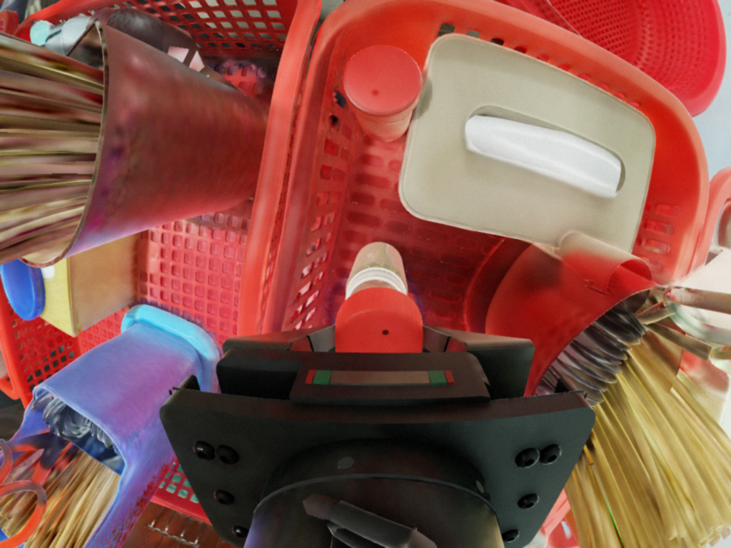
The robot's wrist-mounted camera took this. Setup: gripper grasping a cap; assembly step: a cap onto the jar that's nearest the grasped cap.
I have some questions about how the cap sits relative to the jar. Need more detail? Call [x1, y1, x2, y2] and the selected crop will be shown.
[300, 240, 470, 410]
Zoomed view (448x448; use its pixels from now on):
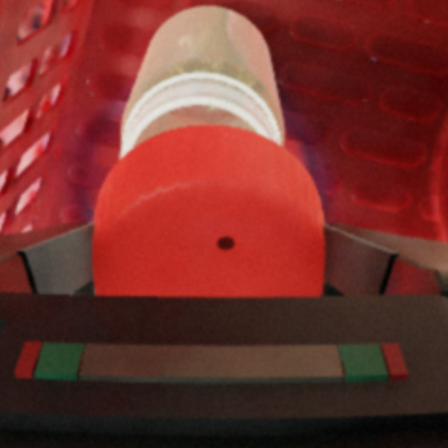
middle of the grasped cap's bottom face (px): x=208, y=222
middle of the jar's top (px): x=199, y=173
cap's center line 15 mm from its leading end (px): x=208, y=272
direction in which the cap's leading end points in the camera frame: [0.04, -0.46, 0.89]
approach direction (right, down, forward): [0.06, -0.27, 0.96]
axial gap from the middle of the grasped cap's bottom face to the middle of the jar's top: 26.7 mm
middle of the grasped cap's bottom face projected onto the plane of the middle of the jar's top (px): x=211, y=172

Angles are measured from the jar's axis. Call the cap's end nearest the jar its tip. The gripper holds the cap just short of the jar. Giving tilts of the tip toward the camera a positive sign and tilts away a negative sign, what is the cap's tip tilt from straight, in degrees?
+12°

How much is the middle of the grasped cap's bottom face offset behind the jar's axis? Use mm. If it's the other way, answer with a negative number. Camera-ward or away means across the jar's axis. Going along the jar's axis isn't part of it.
-0.5
